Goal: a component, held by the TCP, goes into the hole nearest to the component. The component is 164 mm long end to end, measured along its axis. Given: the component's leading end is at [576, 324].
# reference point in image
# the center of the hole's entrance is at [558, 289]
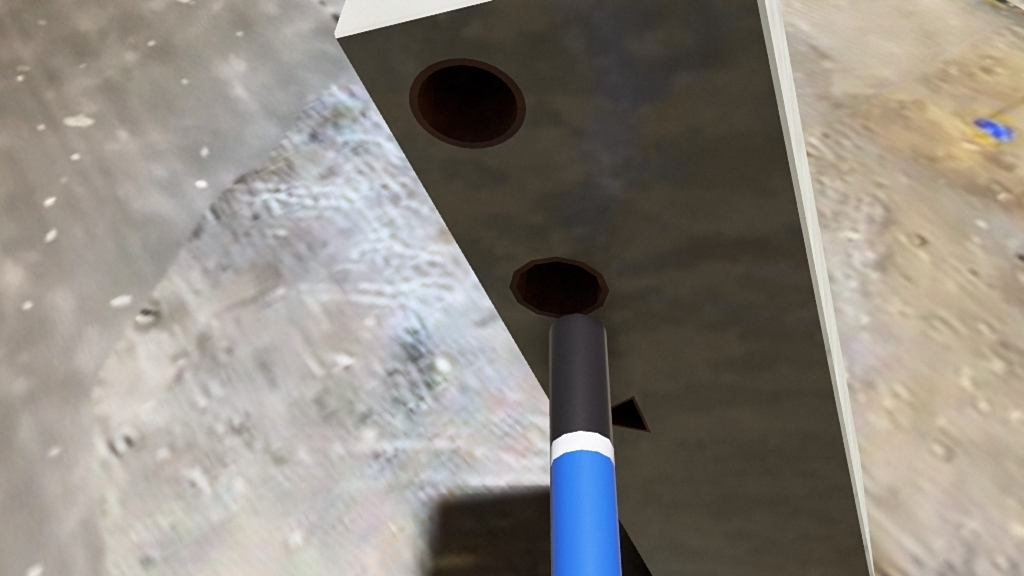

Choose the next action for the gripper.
Swing the component's tail end 5° to the left and 6° further from the camera, pivoting on its leading end. Shift the component 3 mm to the left and 4 mm nearer to the camera. Then guide it straight in.
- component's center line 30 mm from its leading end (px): [584, 524]
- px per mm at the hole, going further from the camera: 4.7
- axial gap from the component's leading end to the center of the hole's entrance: 3 mm
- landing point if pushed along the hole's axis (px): [578, 307]
